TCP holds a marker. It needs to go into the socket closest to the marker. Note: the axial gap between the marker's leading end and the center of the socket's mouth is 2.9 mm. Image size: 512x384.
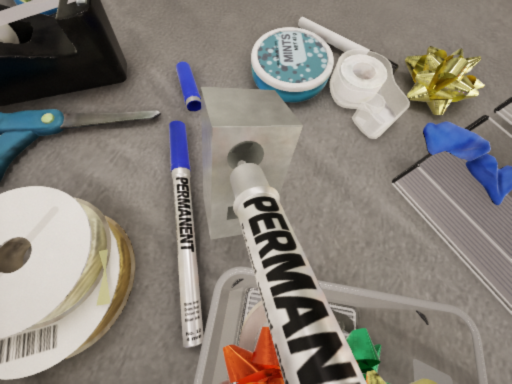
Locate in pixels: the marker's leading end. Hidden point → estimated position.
(241, 162)
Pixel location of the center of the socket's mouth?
(245, 157)
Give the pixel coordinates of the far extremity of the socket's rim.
(250, 170)
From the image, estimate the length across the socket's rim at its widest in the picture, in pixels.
38 px
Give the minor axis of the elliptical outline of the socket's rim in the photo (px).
29 px
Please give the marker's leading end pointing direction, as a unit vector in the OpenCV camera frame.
[-0.27, -0.68, 0.69]
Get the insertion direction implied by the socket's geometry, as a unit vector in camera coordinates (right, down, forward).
[-0.28, -0.72, 0.64]
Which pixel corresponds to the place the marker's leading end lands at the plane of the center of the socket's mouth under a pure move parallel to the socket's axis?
(239, 157)
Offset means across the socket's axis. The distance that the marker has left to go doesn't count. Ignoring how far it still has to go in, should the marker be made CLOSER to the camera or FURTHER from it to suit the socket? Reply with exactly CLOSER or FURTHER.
FURTHER
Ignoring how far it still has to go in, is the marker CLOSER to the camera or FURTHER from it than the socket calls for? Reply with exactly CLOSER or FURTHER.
CLOSER
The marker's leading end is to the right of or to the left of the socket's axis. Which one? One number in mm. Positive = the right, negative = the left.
-2.3
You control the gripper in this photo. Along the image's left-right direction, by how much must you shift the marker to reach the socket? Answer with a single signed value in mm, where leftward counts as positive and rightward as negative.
-2.3 mm
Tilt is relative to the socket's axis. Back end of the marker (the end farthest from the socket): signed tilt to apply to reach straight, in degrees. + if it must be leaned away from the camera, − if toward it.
3°
